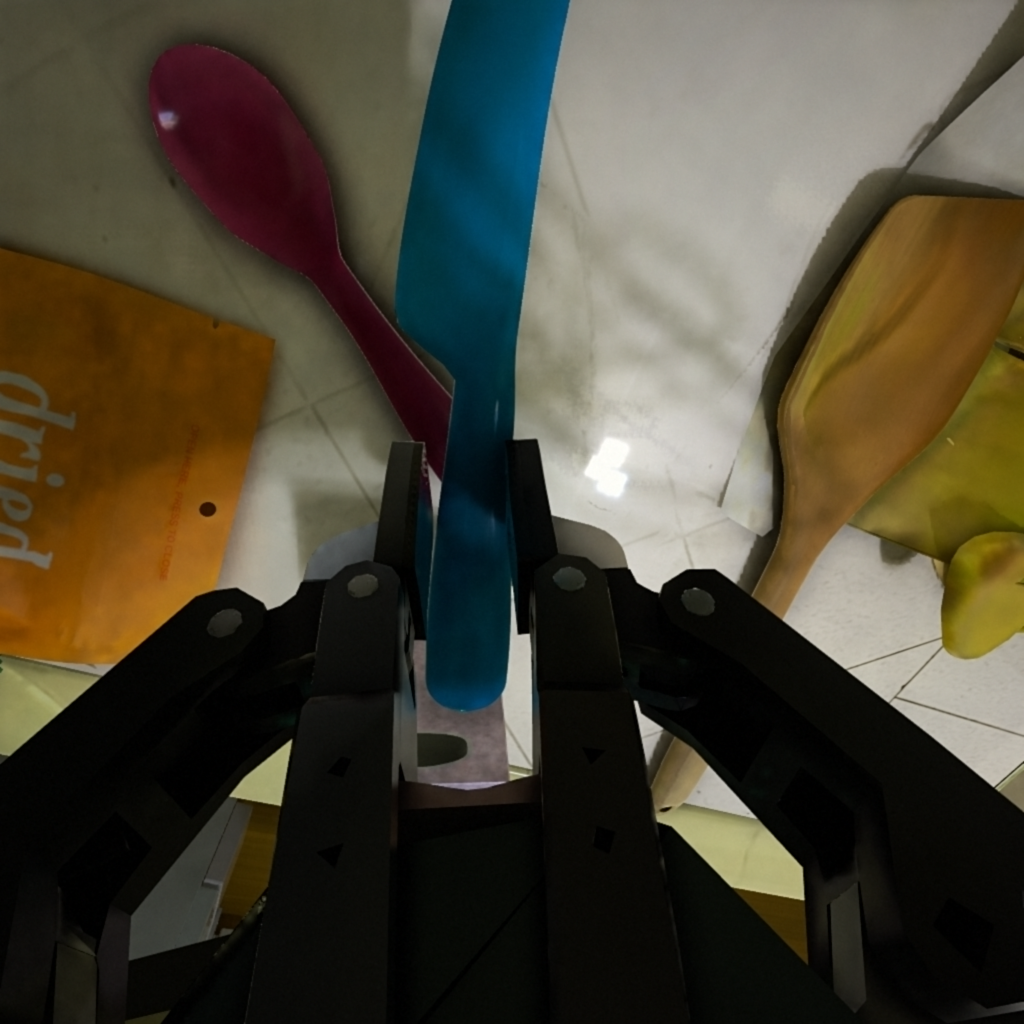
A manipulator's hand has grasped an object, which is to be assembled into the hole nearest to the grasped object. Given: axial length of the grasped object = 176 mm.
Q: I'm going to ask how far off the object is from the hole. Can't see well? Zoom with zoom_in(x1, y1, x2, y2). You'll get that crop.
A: zoom_in(260, 420, 670, 830)
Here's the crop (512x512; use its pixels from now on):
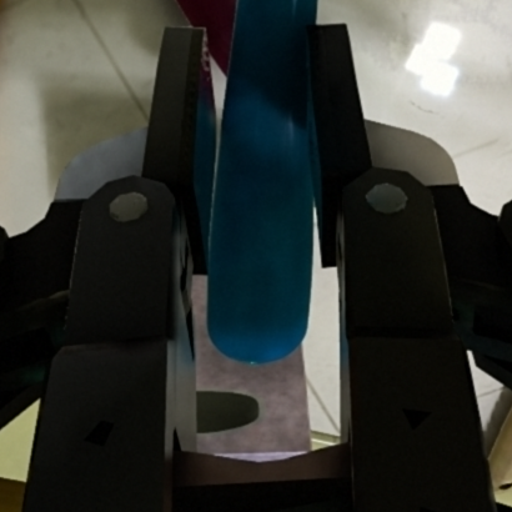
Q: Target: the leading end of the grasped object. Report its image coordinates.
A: (256, 358)
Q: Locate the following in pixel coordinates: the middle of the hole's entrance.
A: (201, 411)
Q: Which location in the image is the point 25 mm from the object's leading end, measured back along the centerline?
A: (260, 278)
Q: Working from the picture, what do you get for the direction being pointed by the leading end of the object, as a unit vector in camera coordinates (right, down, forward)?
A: [-0.08, 0.85, 0.52]
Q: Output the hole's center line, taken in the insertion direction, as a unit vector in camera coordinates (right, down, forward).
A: [-0.07, 0.88, 0.48]
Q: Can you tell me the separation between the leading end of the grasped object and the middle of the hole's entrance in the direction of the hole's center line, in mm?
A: 12.7
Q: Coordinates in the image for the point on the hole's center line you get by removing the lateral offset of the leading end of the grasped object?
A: (200, 373)
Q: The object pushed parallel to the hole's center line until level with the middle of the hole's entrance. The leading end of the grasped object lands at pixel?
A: (255, 396)
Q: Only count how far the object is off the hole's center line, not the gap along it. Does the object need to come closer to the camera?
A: Yes.
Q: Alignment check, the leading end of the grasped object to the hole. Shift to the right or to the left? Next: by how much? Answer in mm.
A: 12.6 mm left
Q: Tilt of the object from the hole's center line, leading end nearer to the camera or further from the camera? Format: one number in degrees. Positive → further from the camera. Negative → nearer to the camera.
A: 2.8
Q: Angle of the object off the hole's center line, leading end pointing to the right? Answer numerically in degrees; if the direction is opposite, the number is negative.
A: 0.0
